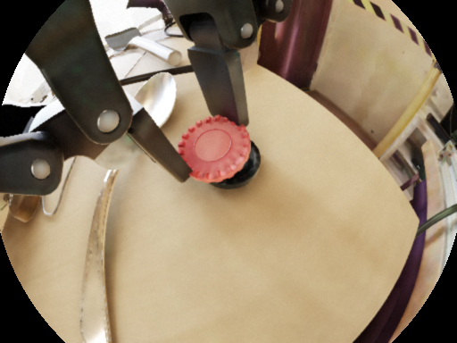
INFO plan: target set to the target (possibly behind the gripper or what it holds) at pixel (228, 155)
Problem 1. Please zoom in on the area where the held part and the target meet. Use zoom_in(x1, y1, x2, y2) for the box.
zoom_in(140, 90, 290, 240)
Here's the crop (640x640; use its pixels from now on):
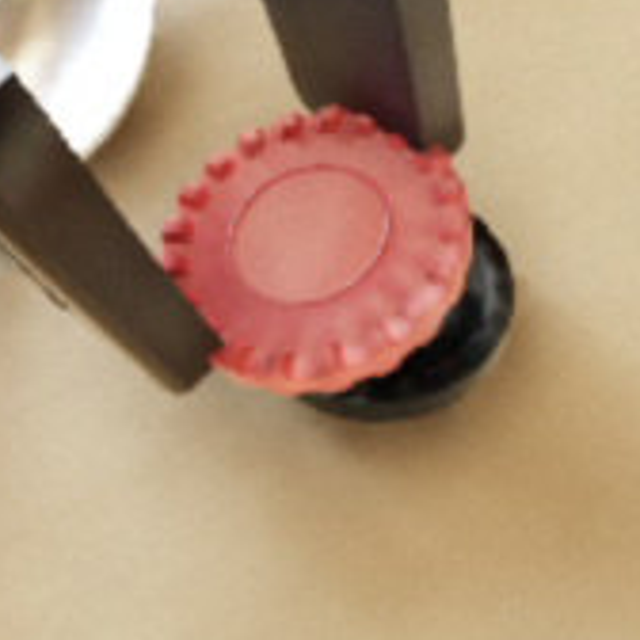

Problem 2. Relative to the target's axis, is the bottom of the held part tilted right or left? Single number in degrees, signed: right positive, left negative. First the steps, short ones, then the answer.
Bottom at (317, 252)
10 mm back along its center line: (289, 195)
If it were straight, that would be at (310, 183)
The difference has a component of 20.9 px left
At about 10.88 px/mm, that's 20.9 / 10.88 = 1.9 mm
Its top leans asin(1.9 / 10) = 11° that way, so its bottom points right
So: 11

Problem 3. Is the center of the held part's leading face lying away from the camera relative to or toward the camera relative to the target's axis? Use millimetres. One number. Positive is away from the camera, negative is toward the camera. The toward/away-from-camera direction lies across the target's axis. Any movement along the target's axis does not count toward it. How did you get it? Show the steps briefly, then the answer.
Bottom at (317, 252), target at (377, 276)
Gap along the axis ≈ 7.5 mm
Pushed straight on, it lands at (322, 294)
Its miss has a component of 15.4 px toward the camera
Scale that way ≈ 7.1 px/mm
Offset = 15.4 / 7.1 = 2.2 mm
So: -2.2

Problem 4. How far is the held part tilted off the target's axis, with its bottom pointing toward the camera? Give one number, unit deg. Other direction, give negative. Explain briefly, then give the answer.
Bottom at (317, 252)
10 mm back along its center line: (289, 195)
If it were straight, that would be at (310, 183)
The difference has a component of 8.6 px toward the camera
At about 7.69 px/mm, that's 8.6 / 7.69 = 1.1 mm
Its top leans asin(1.1 / 10) = 6° that way, so its bottom points away from the camera
So: -6

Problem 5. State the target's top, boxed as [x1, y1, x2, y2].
[237, 178, 516, 400]

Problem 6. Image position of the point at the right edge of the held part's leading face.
(471, 228)

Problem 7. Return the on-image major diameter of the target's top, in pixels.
278 px

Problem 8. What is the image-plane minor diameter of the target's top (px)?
222 px

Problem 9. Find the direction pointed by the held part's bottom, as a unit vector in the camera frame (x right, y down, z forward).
[0.18, 0.41, 0.90]

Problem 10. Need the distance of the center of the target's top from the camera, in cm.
7.9 cm

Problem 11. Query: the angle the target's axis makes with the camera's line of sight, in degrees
37°
